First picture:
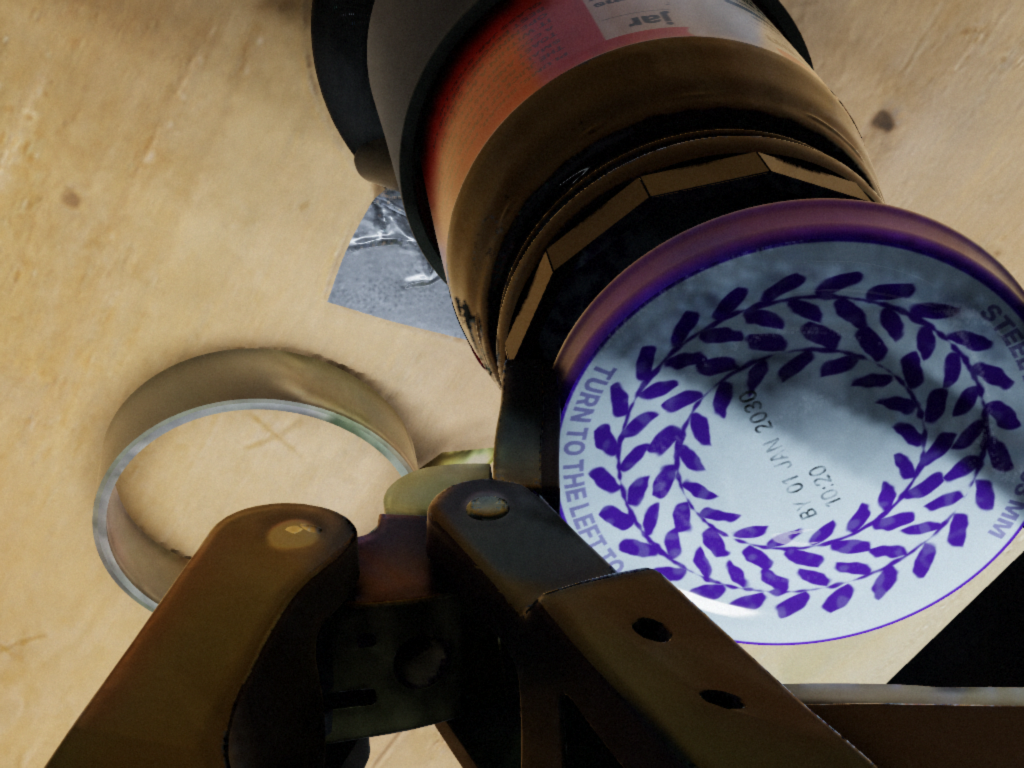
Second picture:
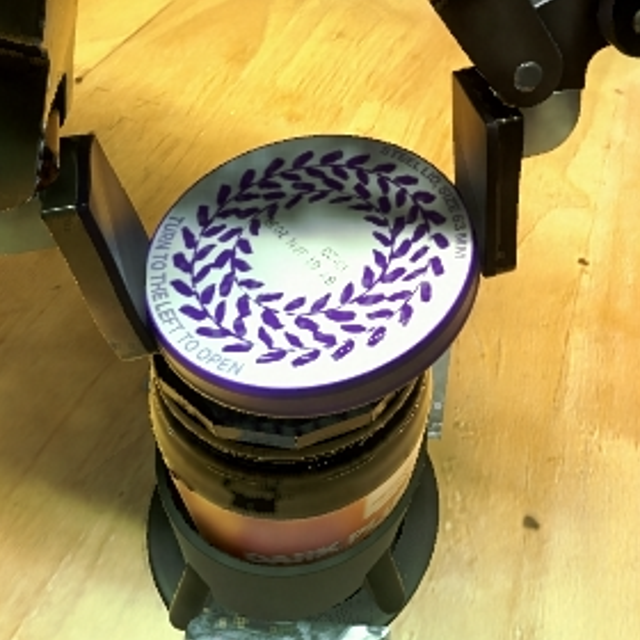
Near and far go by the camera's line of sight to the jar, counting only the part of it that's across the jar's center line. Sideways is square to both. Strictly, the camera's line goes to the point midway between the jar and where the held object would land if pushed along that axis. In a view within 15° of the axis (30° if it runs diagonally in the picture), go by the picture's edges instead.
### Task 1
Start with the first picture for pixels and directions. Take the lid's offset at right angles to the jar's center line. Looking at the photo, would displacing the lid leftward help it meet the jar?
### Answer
Yes
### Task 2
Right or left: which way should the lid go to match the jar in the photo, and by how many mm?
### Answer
Left, 4.5 mm
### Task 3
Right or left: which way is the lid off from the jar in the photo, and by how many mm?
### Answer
Right, 4.5 mm
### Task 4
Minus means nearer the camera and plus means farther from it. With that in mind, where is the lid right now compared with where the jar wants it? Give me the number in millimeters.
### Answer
+3.1 mm
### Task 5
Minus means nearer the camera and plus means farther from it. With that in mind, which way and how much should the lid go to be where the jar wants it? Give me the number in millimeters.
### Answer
-3.1 mm
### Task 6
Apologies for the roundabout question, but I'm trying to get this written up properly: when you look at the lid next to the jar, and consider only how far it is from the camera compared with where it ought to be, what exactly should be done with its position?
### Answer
Move it closer to the camera
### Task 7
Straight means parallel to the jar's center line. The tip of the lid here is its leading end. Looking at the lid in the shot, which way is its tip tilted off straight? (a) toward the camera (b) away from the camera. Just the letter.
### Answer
b
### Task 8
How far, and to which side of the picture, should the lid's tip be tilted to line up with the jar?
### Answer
7° to the left
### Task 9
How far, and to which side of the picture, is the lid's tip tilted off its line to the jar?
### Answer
7° to the right
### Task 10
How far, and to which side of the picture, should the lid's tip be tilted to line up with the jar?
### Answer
7° to the left
